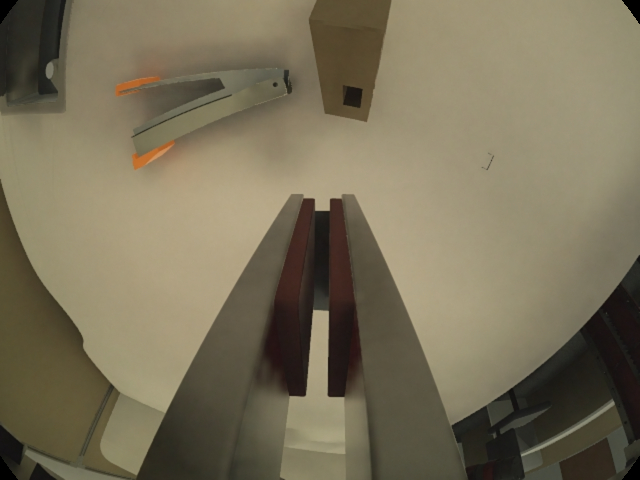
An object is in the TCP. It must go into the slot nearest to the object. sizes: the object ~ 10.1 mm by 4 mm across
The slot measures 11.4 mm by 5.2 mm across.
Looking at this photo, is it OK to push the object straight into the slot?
Not yet. Tilt the object's rear end 13° left, pivoting on its leading end. Turn it 4° clockwise, as seen from its rear end. Move the object 4.7 mm to the near side. Then slide it straight in.
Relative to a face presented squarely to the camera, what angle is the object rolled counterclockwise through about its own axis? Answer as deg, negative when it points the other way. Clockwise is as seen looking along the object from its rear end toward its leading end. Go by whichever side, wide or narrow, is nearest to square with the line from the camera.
8
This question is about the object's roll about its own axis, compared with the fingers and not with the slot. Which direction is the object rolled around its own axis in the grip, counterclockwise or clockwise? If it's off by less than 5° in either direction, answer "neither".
counterclockwise
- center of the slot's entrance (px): [352, 97]
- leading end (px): [324, 211]
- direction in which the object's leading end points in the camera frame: [0.01, -1.00, -0.06]
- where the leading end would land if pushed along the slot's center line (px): [350, 104]
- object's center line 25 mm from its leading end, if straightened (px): [303, 299]
